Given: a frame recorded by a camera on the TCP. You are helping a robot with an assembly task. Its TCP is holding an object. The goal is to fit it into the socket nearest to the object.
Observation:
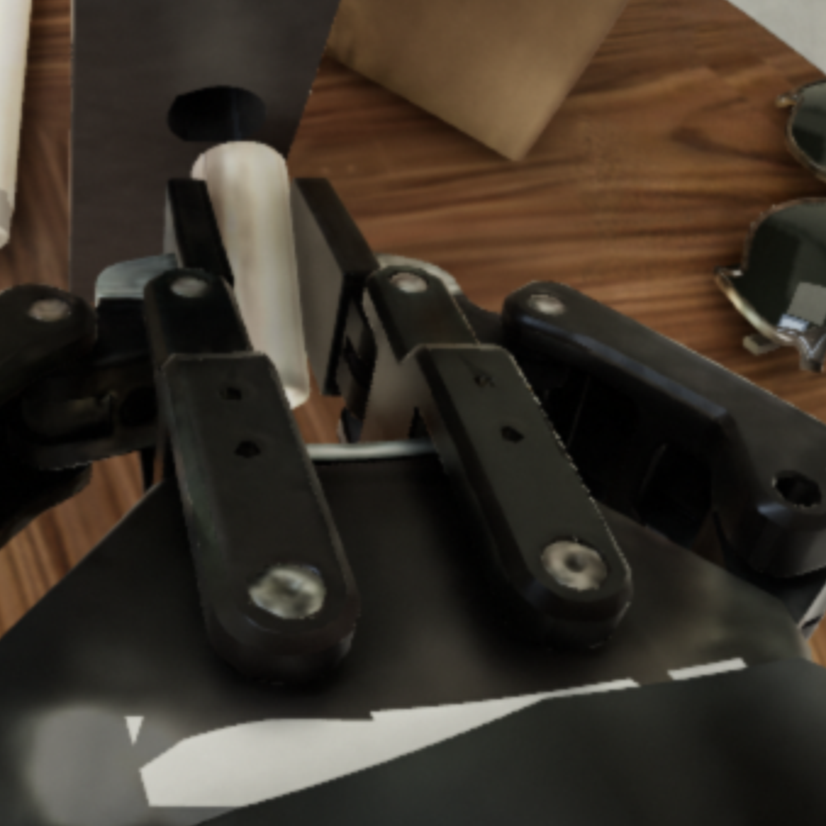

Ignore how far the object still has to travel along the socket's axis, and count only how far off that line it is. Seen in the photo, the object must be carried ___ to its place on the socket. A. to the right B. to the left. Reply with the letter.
B

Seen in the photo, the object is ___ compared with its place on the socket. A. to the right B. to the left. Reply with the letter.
A

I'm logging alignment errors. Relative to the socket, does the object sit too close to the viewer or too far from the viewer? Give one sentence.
It sits too far from the viewer.

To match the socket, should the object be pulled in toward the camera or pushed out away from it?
Pulled in

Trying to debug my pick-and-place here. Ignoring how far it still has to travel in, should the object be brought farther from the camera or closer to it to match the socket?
Closer
